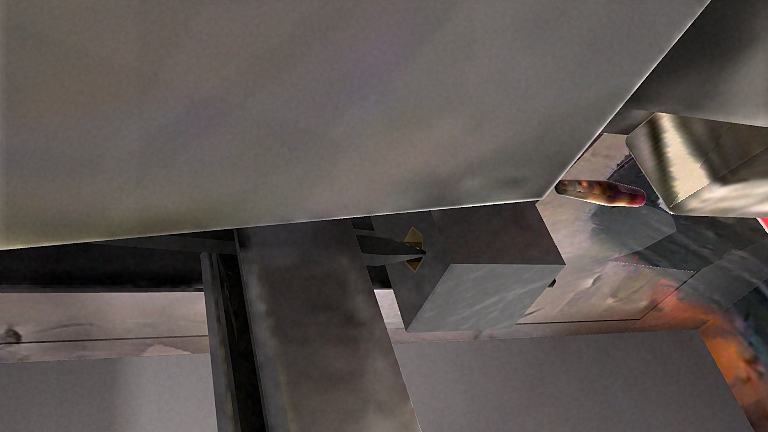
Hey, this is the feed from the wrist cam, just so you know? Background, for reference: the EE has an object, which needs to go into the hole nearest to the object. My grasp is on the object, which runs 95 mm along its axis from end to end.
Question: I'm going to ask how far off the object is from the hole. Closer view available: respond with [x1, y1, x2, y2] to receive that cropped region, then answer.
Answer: [340, 190, 480, 330]
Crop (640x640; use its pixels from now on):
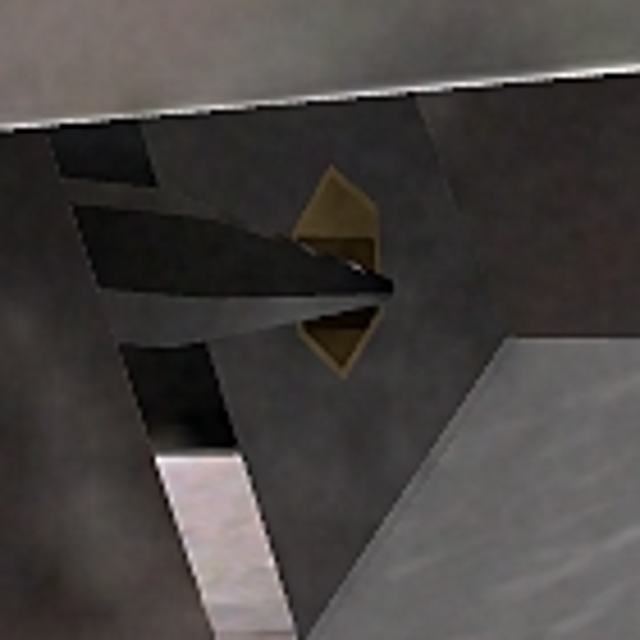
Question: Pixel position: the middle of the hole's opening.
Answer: (336, 272)
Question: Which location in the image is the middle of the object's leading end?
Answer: (390, 289)
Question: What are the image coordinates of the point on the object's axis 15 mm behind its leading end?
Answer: (154, 266)
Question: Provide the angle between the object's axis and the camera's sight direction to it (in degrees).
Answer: 50.2°
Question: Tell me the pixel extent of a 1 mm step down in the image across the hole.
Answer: 18.4
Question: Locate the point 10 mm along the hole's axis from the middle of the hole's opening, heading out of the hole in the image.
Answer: (168, 268)
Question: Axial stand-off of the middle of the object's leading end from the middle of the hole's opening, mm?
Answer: 1.5 mm
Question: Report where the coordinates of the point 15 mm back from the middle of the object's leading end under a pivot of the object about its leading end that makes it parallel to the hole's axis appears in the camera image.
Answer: (122, 285)
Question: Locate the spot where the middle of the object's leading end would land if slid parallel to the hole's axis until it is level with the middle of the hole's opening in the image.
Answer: (417, 290)
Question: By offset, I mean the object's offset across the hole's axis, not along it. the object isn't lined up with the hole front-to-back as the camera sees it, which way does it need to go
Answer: back, away from the camera
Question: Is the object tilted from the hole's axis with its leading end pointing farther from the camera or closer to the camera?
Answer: Farther
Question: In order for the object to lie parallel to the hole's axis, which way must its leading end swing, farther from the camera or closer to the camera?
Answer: Closer
